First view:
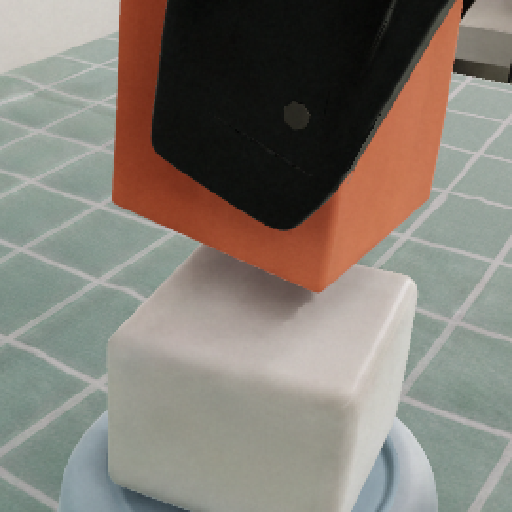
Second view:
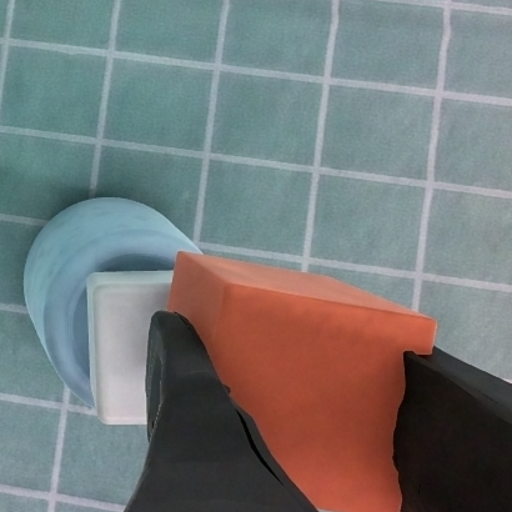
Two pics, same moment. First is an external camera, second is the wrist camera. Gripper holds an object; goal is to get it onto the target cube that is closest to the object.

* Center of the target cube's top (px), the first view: (272, 304)
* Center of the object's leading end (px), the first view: (276, 203)
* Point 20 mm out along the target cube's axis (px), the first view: (281, 168)
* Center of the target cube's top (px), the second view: (165, 355)
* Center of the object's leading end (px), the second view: (239, 337)
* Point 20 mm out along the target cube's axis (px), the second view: (185, 383)
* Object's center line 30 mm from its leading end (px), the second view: (299, 392)
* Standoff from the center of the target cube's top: 6.7 mm
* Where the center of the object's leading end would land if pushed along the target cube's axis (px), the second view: (229, 330)
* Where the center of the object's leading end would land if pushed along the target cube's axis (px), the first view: (274, 243)
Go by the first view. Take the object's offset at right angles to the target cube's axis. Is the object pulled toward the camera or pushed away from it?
pushed
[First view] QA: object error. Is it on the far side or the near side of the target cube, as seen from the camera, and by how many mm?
Far side, 16.6 mm
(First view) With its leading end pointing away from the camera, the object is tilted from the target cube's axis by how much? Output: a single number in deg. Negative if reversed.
0.7
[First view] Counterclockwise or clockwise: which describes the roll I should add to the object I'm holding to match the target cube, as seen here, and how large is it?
Counterclockwise, 11.7°.
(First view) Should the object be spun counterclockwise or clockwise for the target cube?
Counterclockwise
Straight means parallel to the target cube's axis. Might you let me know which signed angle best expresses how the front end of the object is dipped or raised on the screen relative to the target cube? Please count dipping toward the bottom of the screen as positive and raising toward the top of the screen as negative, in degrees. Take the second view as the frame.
-3.9°
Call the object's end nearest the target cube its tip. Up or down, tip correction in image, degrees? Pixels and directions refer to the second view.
Down 3.9°
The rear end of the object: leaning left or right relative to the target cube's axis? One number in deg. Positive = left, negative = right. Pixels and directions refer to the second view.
-0.7
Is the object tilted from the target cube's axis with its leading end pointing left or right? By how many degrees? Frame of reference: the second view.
Left, 0.7 deg
